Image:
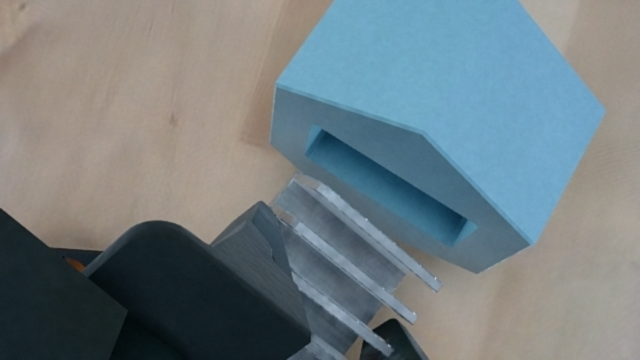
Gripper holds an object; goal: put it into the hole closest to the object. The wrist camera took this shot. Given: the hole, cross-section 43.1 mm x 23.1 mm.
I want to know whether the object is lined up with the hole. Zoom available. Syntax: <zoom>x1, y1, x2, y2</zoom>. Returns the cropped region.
<zoom>230, 0, 590, 360</zoom>
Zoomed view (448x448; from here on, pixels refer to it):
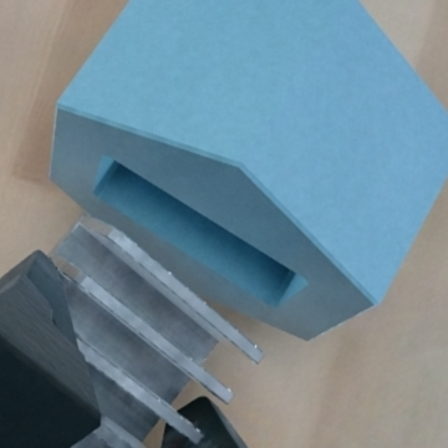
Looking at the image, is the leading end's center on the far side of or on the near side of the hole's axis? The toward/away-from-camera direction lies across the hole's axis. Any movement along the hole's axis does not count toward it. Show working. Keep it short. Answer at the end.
Leading end at x=173, y=282, hole at x=193, y=235
Gap along the axis ≈ 6.3 mm
Pushed straight in, it lands at x=188, y=256
Its miss has a component of 20.9 px to the far side
Scale that way ≈ 1.67 px/mm
Offset = 20.9 / 1.67 = 12.5 mm
So: Far side
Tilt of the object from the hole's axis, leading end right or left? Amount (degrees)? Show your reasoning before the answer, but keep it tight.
Leading end at x=173, y=282
20 mm back along its center line: x=111, y=362
If it were straight, that would be at x=120, y=367
The difference has a component of 10.5 px left
At about 5.15 px/mm, that's 10.5 / 5.15 = 2.0 mm
Its back end leans asin(2.0 / 20) = 6° that way, so its leading end points right
So: 6° right
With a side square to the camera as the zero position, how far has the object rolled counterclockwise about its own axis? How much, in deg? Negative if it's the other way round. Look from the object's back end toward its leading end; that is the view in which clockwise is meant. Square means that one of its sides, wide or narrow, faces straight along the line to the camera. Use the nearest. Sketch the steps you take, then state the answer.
Across its leading end, its midline runs from x=97, y=218 to x=242, y=341
Square to the camera, that would run from x=90, y=218 to x=257, y=348
So it's rolled about 27° clockwise
So: -27
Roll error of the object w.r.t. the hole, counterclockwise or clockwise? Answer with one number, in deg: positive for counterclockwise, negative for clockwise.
-26
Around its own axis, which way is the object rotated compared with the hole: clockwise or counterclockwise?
Clockwise
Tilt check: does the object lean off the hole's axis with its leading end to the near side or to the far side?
Near side
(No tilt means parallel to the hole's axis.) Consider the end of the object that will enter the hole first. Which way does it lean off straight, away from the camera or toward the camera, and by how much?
Toward the camera, 11°
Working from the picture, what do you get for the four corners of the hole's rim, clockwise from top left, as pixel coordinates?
x=102, y=152, x=310, y=282, x=274, y=308, x=92, y=194
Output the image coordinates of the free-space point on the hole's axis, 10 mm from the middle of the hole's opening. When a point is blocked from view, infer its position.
x=166, y=278
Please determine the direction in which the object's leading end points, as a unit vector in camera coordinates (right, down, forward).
[0.62, -0.78, 0.10]
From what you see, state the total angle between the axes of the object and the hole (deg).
13
